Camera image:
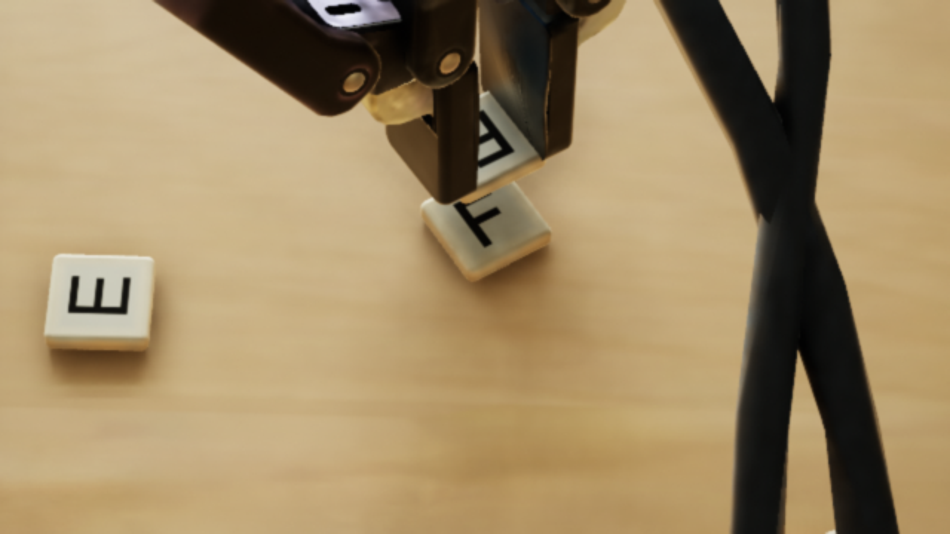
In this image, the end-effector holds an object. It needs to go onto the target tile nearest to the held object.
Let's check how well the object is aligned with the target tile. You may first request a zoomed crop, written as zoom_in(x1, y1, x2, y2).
zoom_in(340, 0, 680, 340)
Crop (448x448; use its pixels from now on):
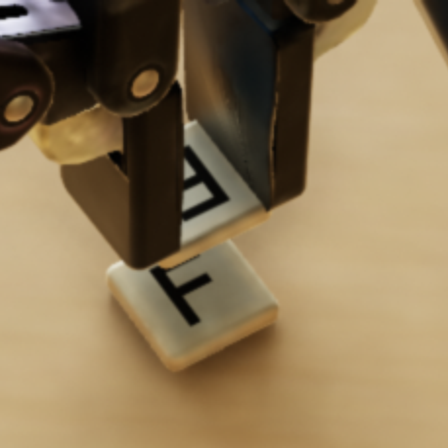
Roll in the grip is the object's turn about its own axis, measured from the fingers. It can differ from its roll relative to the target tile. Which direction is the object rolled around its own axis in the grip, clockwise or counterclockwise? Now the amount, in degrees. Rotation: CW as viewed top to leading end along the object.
0 degrees
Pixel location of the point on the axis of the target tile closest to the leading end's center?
[195, 258]
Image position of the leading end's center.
[184, 200]
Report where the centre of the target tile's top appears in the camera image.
[193, 286]
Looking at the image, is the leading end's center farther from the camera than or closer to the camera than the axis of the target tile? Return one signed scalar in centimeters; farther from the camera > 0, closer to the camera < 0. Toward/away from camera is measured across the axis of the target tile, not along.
0.98
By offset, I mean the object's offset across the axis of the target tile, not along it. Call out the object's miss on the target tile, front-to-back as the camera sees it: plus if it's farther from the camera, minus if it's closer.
+9.8 mm
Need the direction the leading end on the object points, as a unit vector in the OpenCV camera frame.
[-0.04, 0.54, 0.84]
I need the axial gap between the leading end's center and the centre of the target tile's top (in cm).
0.70 cm
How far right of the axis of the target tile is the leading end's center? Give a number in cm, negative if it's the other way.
-0.23
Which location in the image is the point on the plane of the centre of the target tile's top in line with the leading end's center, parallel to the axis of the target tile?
[182, 228]
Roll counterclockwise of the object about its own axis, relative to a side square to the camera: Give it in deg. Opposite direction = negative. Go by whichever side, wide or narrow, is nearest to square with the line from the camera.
36
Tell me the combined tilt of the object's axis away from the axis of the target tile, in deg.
0 degrees
